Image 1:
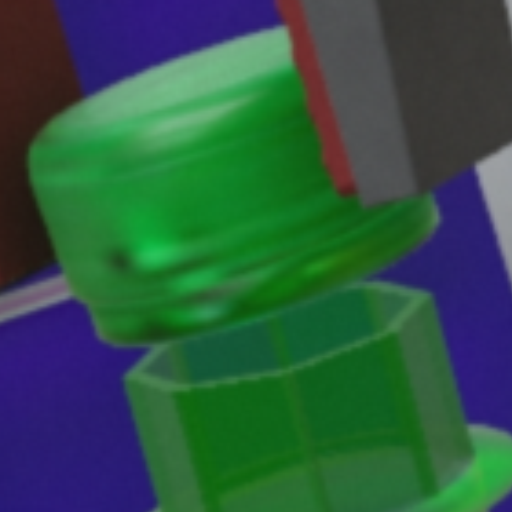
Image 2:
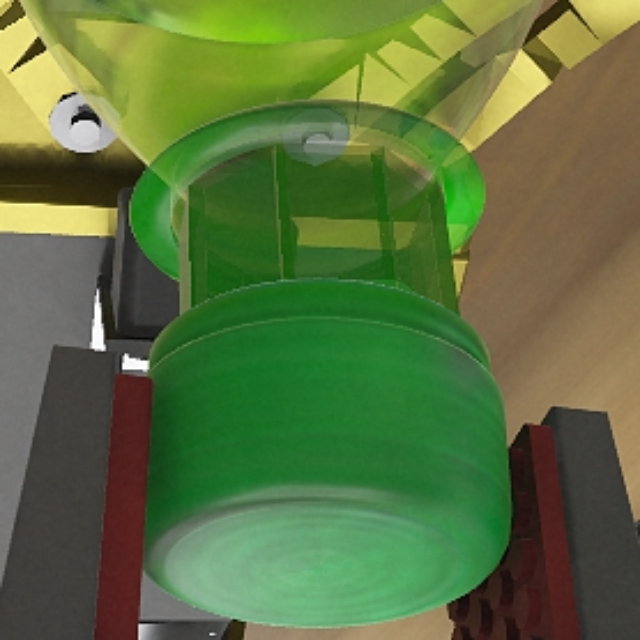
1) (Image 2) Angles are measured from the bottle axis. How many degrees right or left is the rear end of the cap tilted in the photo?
4° left.

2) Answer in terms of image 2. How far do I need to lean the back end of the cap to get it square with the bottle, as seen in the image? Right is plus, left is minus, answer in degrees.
4°

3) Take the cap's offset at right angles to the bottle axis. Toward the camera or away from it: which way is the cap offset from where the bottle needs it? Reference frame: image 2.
Toward
